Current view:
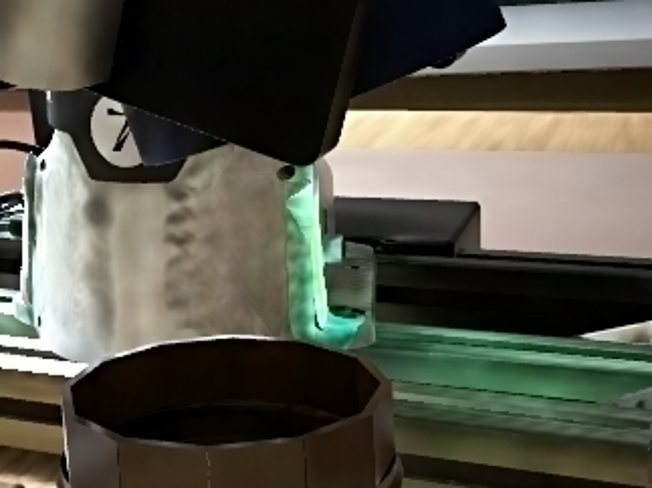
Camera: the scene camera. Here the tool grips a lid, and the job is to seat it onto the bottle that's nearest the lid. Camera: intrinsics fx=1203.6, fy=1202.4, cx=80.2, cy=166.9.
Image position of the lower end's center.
(319, 97)

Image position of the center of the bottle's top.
(221, 383)

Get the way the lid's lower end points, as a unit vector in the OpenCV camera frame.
[0.37, 0.93, 0.04]

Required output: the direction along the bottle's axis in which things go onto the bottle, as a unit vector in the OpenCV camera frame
[0.07, 0.98, 0.16]

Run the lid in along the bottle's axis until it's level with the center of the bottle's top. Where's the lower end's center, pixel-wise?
(328, 362)

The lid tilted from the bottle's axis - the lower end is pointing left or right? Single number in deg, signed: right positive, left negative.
+18.8

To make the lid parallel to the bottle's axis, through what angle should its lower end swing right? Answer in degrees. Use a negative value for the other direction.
-18.8

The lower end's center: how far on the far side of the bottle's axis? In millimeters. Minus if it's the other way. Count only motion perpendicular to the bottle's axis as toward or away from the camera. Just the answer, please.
+8

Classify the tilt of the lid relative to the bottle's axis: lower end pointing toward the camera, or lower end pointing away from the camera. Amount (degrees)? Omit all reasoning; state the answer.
Toward, 4.1°

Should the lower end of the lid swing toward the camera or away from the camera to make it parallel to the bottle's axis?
Away
